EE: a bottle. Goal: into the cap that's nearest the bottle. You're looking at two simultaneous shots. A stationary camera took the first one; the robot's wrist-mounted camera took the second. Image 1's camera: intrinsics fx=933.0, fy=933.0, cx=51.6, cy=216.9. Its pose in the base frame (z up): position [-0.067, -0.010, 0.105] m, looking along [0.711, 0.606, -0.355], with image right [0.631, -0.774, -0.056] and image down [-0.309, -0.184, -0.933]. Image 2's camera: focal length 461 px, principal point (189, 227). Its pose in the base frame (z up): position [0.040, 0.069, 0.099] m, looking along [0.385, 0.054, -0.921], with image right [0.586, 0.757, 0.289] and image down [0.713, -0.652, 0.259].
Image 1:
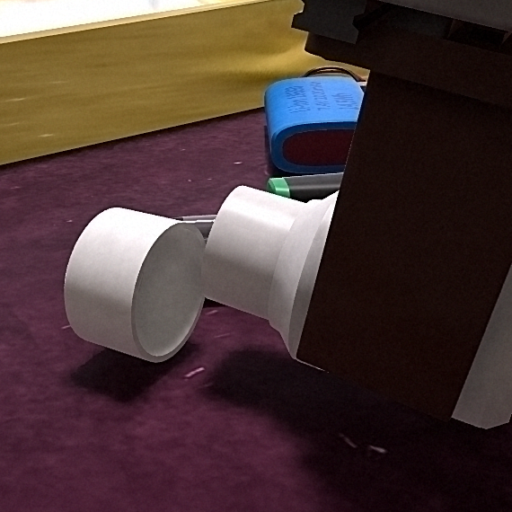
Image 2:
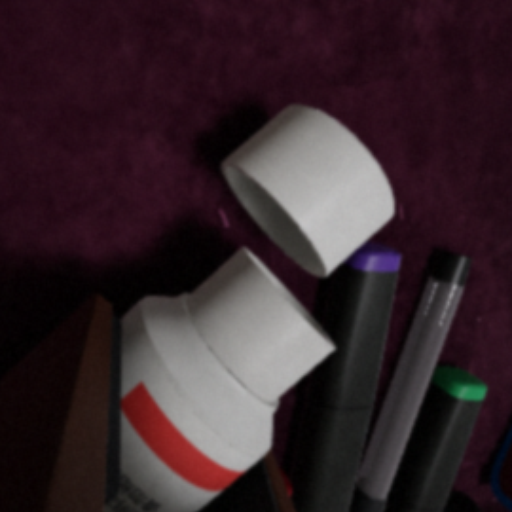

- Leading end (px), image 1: (227, 242)
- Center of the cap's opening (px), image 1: (172, 292)
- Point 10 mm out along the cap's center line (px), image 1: (213, 303)
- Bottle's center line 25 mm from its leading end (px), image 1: (344, 279)
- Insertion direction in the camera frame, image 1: [-0.77, -0.18, 0.61]
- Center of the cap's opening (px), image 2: (271, 220)
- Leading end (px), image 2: (288, 295)
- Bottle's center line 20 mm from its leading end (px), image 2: (210, 364)
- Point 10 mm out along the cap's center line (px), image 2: (233, 252)
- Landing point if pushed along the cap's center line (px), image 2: (319, 267)
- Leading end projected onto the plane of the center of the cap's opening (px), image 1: (194, 235)
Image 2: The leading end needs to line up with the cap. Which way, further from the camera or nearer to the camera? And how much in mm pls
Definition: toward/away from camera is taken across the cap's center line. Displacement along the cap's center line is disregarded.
3 mm further
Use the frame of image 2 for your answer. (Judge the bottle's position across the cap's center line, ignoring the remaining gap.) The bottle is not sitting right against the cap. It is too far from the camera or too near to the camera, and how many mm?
Too near to the camera, by 3 mm.
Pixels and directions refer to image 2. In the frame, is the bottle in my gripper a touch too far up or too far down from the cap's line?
down
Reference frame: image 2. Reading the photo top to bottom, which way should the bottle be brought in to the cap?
Toward the top
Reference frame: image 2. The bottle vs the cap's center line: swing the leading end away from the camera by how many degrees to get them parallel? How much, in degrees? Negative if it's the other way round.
+10
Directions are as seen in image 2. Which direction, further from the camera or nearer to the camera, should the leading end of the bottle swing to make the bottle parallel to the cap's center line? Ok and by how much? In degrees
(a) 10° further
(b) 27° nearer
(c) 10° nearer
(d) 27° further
a
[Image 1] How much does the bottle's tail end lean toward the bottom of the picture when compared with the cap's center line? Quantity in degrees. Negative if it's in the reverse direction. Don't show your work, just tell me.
+4
